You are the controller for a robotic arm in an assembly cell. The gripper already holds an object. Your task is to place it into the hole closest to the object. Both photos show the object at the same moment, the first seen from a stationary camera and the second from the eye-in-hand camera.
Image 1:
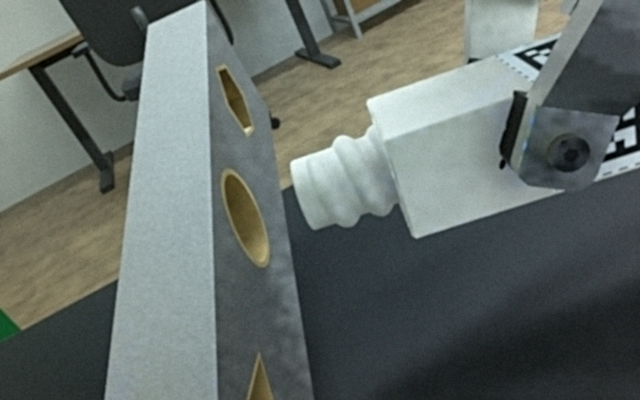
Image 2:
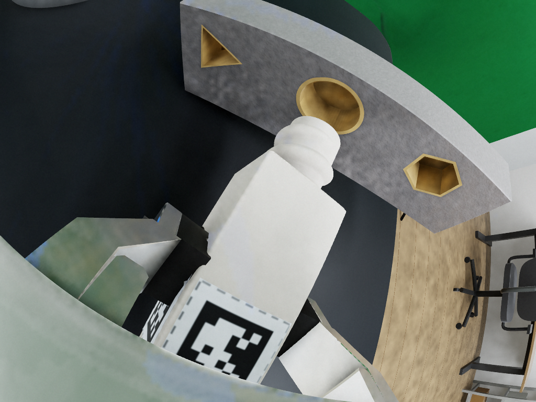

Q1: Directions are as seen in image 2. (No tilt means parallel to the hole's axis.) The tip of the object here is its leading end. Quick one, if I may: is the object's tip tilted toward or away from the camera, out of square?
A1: Toward

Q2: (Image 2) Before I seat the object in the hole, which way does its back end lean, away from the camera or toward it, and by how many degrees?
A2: Away from the camera, by 4.0 degrees.
